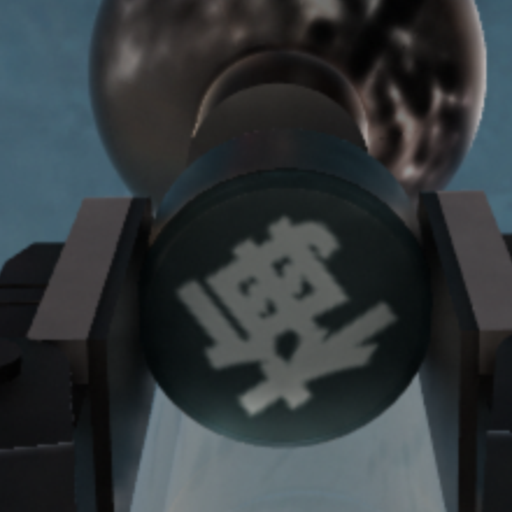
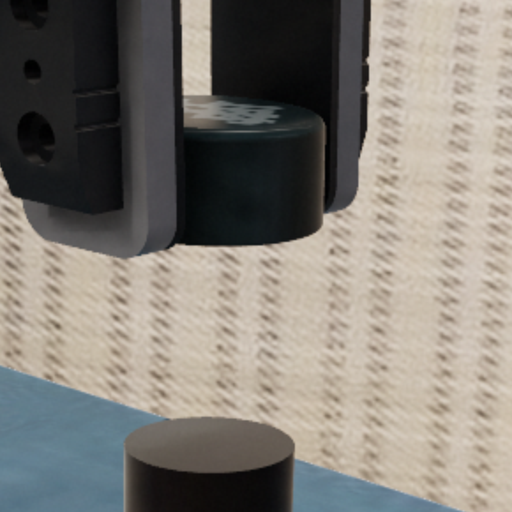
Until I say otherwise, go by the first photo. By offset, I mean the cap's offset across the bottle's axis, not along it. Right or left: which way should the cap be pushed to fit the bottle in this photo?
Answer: It should be pushed to the left.
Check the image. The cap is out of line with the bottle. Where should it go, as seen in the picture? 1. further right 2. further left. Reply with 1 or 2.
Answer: 2
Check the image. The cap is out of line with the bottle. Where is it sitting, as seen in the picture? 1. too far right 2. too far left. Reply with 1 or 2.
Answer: 1
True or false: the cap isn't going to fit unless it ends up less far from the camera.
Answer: False
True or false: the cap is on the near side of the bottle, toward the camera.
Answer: True
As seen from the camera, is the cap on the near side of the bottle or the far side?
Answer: near
